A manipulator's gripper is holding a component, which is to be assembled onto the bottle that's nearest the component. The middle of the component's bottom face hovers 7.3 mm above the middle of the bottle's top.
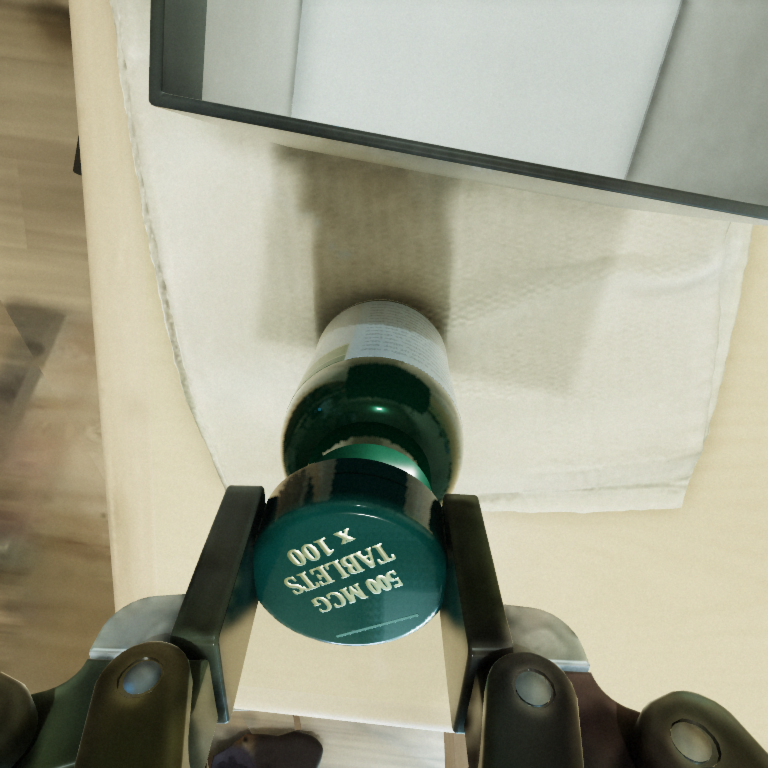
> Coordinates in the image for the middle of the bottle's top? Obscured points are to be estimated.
[366, 503]
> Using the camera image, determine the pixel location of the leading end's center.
[354, 531]
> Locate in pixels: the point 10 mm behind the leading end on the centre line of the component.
[350, 567]
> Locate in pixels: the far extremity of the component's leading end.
[347, 594]
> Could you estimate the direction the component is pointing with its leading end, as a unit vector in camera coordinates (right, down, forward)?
[0.03, -0.48, 0.88]
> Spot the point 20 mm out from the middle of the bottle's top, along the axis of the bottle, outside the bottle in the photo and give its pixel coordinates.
[359, 562]
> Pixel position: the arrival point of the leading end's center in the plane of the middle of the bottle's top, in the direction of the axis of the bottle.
[357, 511]
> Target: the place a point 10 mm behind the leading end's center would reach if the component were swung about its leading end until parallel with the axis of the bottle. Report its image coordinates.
[350, 562]
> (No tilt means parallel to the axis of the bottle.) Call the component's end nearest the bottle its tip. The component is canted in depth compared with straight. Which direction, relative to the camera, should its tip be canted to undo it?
Away from the camera
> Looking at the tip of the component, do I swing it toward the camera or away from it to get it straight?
Away
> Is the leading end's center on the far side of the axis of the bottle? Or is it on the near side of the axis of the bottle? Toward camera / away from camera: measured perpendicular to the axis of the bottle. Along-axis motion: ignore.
Far side
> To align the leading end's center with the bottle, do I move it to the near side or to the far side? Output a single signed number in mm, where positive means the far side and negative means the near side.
-2.5
